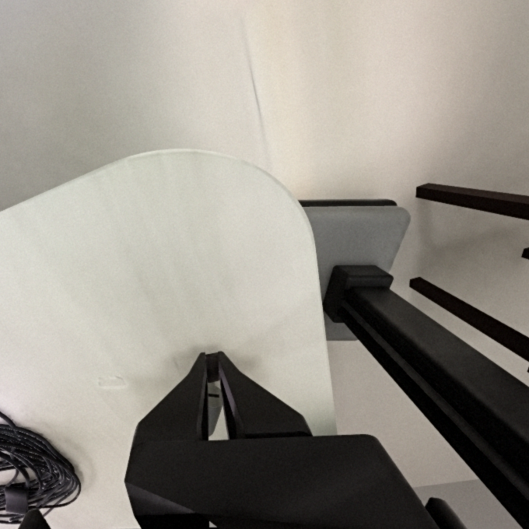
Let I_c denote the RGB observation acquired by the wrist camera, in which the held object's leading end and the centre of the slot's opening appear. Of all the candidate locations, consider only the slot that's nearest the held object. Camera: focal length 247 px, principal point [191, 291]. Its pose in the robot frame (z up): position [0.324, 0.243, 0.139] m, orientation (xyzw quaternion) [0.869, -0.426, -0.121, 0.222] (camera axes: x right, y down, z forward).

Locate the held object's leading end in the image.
[213, 381]
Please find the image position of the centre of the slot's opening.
[211, 395]
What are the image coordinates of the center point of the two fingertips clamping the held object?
[212, 360]
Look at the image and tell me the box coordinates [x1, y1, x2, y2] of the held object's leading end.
[206, 379, 220, 383]
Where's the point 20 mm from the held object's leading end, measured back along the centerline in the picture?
[211, 354]
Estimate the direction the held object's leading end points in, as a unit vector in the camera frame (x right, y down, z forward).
[0.11, 0.93, 0.35]
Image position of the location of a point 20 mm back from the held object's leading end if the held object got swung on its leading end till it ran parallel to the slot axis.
[220, 358]
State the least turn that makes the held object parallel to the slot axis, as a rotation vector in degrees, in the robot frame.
[4, -8, -15]
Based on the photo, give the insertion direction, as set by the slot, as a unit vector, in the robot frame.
[-0.88, -0.48, 0.00]
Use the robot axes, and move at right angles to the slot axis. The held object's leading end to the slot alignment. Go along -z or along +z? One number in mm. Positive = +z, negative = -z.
-2
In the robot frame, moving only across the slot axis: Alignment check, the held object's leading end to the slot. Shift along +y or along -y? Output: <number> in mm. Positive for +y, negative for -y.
-2
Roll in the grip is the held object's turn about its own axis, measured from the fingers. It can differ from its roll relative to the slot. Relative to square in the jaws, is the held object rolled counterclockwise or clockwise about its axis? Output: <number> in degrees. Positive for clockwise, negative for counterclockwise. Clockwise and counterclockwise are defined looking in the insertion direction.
-9
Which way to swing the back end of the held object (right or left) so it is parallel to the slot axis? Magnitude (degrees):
Right, 17 deg
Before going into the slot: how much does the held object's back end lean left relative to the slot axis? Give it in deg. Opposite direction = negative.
17
